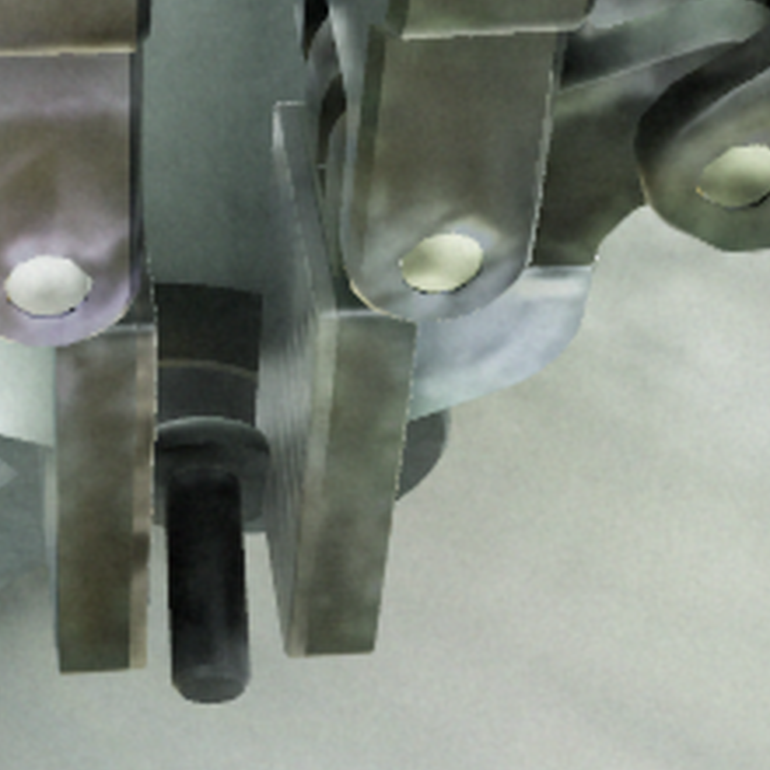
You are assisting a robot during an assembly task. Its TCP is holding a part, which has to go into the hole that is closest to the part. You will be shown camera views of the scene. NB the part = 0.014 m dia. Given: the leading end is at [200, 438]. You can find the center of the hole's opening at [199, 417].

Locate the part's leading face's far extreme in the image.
[195, 474]
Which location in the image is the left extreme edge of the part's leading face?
[126, 439]
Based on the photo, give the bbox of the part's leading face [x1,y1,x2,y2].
[127, 401, 272, 474]
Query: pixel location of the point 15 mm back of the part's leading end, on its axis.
[209, 611]
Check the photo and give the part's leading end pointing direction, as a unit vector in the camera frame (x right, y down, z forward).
[-0.04, -0.86, 0.51]
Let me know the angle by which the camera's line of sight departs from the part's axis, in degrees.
60
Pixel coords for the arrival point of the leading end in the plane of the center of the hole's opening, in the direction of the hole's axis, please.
[211, 350]
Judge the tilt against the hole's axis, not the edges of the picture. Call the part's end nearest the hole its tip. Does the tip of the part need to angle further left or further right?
Further right
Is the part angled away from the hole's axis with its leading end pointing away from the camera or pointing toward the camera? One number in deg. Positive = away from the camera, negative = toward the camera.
1
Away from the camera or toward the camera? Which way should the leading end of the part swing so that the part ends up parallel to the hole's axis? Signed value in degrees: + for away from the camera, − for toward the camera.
-1
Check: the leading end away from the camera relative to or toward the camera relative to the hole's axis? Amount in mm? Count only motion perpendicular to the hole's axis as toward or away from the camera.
10.8 mm toward
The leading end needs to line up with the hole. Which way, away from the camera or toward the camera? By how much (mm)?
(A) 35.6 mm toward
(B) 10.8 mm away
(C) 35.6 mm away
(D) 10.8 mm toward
B
